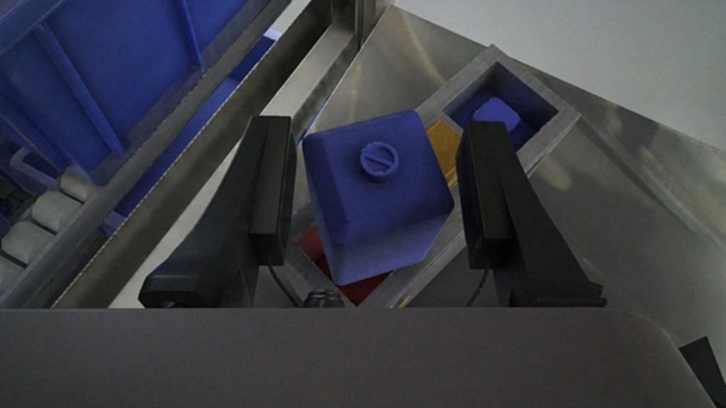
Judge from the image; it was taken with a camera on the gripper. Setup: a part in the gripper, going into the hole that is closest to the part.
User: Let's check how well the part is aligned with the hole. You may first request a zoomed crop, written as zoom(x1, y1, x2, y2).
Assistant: zoom(230, 130, 470, 370)
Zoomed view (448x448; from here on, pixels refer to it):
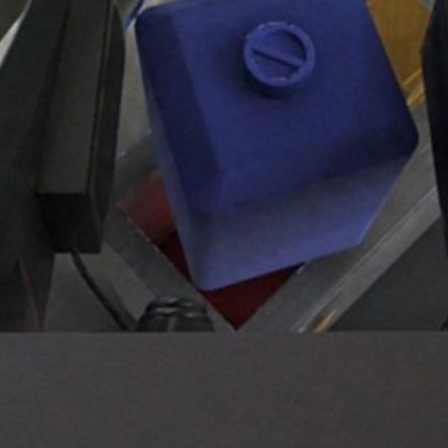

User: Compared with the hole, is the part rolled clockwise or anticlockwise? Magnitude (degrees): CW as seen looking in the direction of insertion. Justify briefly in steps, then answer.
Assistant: Across its leading end, its midline runs from x=172, y=214 to x=339, y=165
Matched to the hole, that would run from x=192, y=248 to x=318, y=133
So it's rolled about 26° clockwise
Answer: Clockwise, 26°

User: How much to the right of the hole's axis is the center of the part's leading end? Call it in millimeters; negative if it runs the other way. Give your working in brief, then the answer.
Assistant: Leading end at x=256, y=189, hole at x=240, y=206
Gap along the axis ≈ 9.9 mm
Pushed straight in, it lands at x=255, y=200
Its miss has a component of 14.1 px to the right
Scale that way ≈ 3.78 px/mm
Offset = 14.1 / 3.78 = 3.7 mm
Answer: 3.7

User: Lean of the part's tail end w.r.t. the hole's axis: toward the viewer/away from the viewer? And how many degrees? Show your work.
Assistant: Leading end at x=256, y=189
50 mm back along its center line: x=268, y=114
If it were straight, that would be at x=266, y=116
The difference has a component of 1.8 px away from the viewer
At about 4.55 px/mm, that's 1.8 / 4.55 = 0.4 mm
Its tail end leans asin(0.4 / 50) = 0° that way
Answer: 0°

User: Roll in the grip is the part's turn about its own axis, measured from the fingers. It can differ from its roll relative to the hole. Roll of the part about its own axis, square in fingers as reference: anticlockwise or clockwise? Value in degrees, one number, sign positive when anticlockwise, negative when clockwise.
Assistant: 18

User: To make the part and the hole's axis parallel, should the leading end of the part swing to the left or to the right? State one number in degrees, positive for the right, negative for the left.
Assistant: 1

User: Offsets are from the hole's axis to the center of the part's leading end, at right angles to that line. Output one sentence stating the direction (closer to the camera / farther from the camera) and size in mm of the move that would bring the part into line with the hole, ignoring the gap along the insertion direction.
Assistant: Move it 1.9 mm closer to the camera.

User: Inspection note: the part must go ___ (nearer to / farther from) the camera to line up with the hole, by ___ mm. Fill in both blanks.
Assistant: Nearer to, 1.9 mm

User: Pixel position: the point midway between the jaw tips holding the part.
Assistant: x=275, y=13

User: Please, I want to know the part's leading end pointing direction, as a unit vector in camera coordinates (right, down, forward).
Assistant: [-0.04, 0.36, 0.93]

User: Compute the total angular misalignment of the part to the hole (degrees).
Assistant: 1°
